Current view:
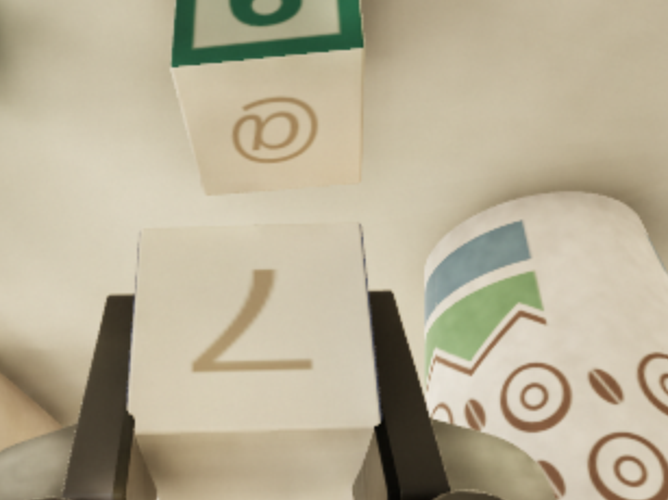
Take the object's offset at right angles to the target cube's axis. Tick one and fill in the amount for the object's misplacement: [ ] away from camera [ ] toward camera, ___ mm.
Away from camera, 2 mm
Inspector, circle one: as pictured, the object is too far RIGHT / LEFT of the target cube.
Left
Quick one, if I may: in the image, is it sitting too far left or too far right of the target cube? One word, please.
left
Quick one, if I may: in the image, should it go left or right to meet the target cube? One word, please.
right
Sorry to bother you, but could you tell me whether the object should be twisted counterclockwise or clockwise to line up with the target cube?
Counterclockwise
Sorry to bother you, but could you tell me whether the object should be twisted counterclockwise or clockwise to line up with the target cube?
Counterclockwise
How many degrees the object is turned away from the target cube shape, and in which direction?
5° clockwise
